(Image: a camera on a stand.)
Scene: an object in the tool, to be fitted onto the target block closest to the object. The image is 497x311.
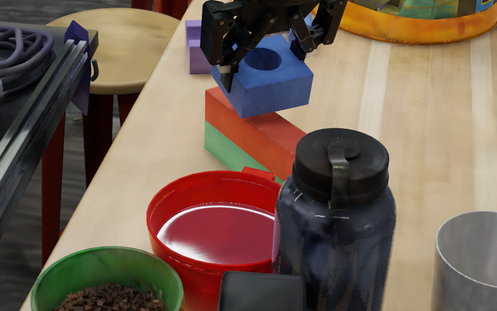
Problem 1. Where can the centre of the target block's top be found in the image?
(260, 115)

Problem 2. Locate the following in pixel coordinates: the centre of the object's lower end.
(259, 89)

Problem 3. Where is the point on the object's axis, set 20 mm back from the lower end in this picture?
(261, 73)

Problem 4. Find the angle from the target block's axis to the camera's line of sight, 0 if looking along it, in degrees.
59.1°

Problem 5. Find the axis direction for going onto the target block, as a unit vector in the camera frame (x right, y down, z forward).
[-0.04, 0.84, 0.55]

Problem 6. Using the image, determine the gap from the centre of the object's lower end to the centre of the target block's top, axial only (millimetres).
27.7 mm

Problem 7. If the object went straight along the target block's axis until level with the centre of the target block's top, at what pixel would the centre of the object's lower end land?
(257, 113)

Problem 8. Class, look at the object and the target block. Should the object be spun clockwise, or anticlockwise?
anticlockwise

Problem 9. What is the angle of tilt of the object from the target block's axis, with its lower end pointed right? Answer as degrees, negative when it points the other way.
-3.9

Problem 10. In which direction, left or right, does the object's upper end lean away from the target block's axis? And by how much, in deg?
Right, 3.9°

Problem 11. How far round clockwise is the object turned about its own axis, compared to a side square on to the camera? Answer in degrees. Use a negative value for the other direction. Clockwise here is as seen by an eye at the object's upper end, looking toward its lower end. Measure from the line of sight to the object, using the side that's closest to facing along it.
-30.5

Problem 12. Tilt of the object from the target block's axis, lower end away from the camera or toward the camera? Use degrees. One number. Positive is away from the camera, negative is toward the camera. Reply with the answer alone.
7.6

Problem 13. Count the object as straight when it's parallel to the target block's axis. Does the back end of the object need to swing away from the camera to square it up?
Yes
